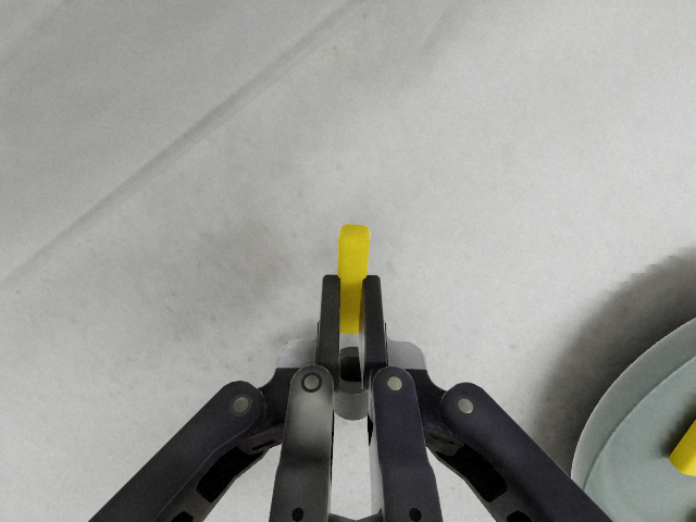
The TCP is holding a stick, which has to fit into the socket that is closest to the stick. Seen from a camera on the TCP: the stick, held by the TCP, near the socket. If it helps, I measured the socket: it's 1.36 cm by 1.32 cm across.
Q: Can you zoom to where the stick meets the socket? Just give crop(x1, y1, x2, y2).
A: crop(260, 230, 450, 420)
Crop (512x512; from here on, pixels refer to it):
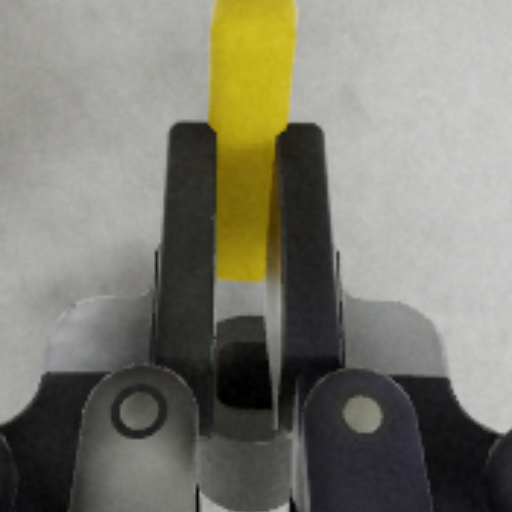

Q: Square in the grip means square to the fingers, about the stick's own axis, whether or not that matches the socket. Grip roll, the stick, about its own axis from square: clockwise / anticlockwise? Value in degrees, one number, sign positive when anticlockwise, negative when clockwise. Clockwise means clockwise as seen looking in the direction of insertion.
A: -4

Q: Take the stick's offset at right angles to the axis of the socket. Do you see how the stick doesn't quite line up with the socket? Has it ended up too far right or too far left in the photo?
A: It's ended up too far left.

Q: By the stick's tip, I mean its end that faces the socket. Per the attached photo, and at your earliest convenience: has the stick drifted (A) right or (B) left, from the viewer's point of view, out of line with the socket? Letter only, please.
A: B

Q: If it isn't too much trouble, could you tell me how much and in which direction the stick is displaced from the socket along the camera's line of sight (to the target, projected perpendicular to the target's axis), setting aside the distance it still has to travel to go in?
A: 3.4 mm away from the camera

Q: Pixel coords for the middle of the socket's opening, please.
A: (252, 374)

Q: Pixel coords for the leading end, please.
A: (240, 260)

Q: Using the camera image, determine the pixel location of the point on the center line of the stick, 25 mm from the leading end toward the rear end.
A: (246, 155)

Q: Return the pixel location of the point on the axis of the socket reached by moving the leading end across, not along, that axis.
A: (256, 278)

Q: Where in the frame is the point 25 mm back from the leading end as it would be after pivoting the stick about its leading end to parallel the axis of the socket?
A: (242, 153)

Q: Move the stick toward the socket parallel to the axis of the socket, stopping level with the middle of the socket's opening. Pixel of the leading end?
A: (237, 357)
